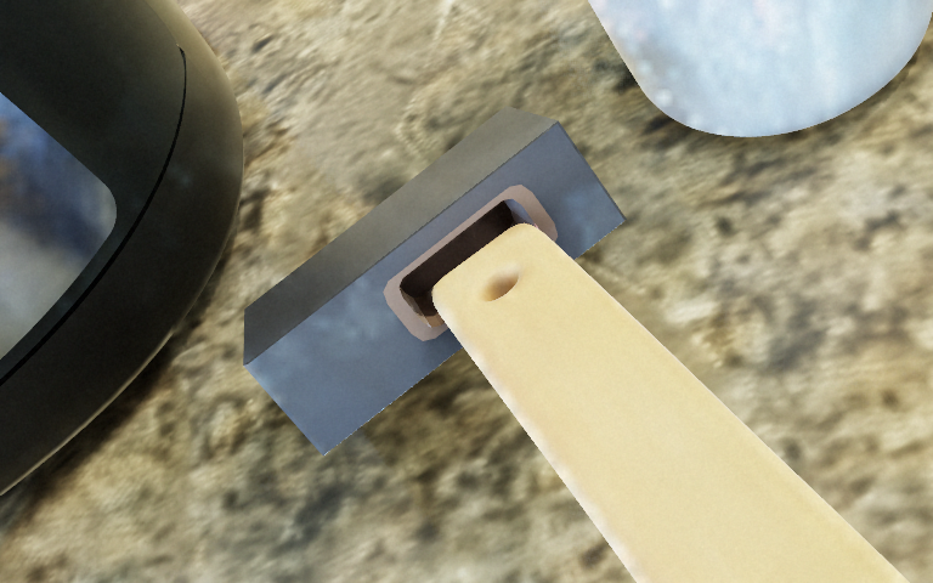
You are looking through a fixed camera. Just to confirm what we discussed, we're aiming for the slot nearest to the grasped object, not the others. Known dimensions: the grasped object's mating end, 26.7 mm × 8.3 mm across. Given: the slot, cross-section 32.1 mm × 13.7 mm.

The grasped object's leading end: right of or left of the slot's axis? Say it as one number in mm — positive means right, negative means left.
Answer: 1.6
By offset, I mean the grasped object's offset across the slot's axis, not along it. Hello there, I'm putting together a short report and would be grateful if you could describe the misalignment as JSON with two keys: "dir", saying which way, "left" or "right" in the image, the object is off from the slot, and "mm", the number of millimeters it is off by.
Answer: {"dir": "right", "mm": 1.6}
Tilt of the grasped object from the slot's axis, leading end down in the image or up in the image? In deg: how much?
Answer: 8° up
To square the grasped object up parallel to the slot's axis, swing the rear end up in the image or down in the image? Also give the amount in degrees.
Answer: 8° up
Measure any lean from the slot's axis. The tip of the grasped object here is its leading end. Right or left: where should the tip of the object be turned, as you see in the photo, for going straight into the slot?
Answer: right
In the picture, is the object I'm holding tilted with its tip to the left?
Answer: Yes
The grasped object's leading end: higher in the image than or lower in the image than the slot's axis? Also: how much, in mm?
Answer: 0.5 mm higher
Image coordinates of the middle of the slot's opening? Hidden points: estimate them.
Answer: (471, 263)
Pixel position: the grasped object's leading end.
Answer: (483, 265)
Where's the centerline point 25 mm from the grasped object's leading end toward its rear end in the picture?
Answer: (522, 309)
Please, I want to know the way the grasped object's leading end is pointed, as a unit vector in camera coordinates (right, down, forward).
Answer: [-0.28, -0.36, 0.89]
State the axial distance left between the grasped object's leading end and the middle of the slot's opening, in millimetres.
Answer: 4.2
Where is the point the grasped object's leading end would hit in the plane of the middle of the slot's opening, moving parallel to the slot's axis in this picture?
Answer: (479, 261)
